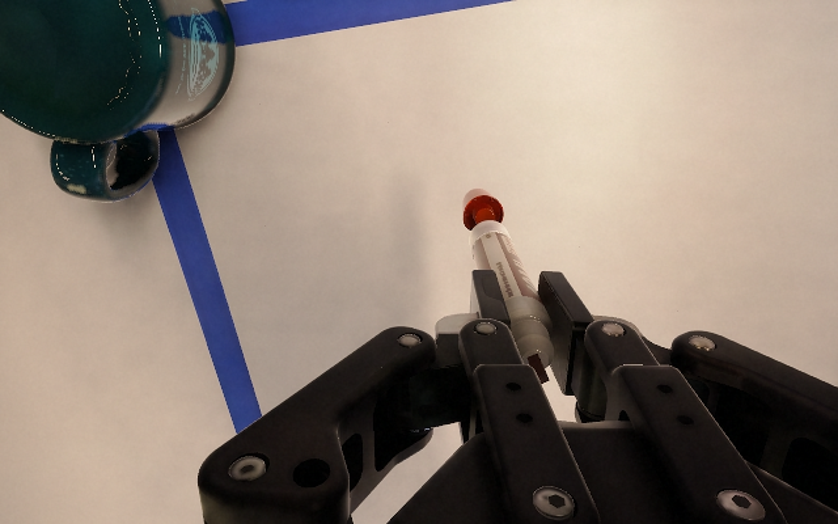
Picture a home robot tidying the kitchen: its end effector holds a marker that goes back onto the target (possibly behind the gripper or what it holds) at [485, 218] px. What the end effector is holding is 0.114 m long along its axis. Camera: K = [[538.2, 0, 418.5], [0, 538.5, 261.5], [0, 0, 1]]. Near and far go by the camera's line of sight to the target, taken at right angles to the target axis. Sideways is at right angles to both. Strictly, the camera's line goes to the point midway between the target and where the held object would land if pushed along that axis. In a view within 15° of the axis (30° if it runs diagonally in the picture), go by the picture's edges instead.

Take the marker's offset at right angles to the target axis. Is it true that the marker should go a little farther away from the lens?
No
